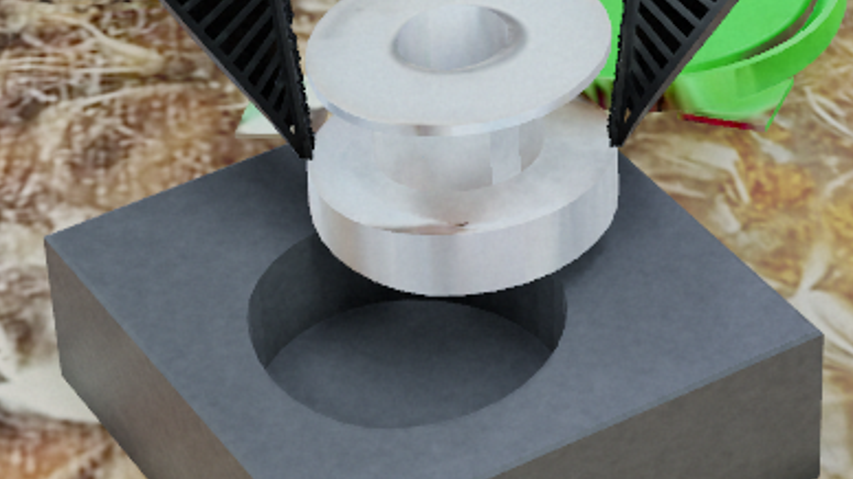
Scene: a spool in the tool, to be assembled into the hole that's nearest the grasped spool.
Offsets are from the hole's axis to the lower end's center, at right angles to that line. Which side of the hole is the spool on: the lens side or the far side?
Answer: the far side
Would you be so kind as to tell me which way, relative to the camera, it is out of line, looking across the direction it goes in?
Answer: Away from the camera
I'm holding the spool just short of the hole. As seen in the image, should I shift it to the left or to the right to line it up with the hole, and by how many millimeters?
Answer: To the left, 10.2 mm
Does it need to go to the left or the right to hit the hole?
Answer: left
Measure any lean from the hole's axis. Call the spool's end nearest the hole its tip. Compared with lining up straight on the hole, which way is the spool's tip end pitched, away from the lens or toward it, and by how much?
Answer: Toward the lens, 4°
